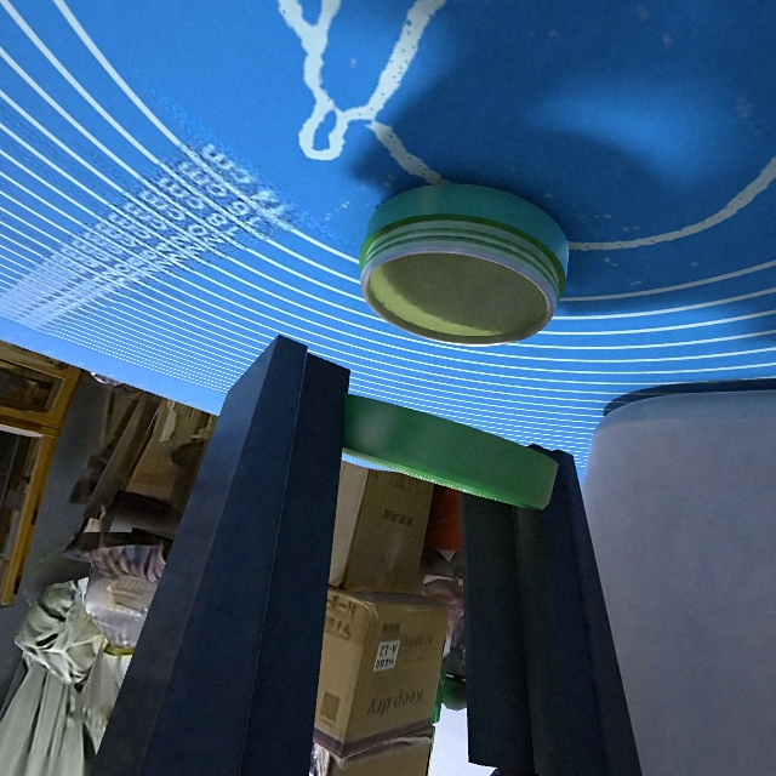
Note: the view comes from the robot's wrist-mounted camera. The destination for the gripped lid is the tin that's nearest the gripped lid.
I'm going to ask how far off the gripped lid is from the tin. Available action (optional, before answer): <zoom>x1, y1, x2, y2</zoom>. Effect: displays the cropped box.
<zoom>270, 200, 670, 600</zoom>
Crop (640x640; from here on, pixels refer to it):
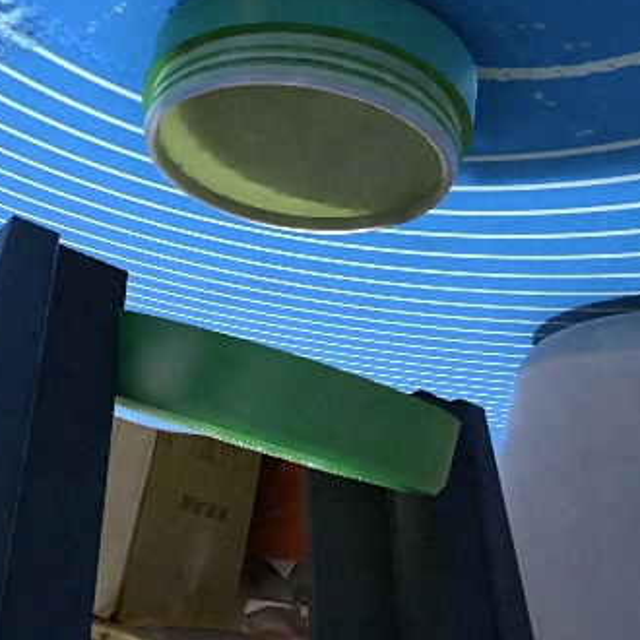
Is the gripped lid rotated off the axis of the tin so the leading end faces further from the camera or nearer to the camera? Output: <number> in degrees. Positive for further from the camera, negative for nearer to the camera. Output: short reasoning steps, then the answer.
If it were straight, the gripped lid would be seen about 77° from end-on
It's seen about 85° from end-on
Its tail end leans 85 - 77 = 8° further from the camera, so its leading end points nearer to the camera
So: -8
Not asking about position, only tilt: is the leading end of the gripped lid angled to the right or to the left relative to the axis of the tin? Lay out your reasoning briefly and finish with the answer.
Leading end at [254, 365]
10 mm back along its center line: [229, 450]
If it were straight, that would be at [238, 451]
The difference has a component of 9.2 px to the left
At about 8.89 px/mm, that's 9.2 / 8.89 = 1.0 mm
Its tail end leans asin(1.0 / 10) = 6° that way, so its leading end points to the right
So: right
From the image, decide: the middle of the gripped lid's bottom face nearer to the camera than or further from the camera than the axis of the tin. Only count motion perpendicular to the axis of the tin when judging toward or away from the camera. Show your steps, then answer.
Leading end at [254, 365], tin at [292, 171]
Gap along the axis ≈ 28.3 mm
Pushed straight on, it lands at [293, 151]
Its miss has a component of 19.5 px nearer to the camera
Scale that way ≈ 3.75 px/mm
Offset = 19.5 / 3.75 = 5.2 mm
So: nearer
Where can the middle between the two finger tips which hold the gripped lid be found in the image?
[232, 358]
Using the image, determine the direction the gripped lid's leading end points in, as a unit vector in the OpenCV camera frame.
[0.29, -0.94, 0.15]
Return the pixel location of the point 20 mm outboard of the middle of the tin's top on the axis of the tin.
[267, 312]
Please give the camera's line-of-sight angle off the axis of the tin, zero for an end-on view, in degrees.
62 degrees
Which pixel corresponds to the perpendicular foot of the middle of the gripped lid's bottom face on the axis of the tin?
[255, 376]
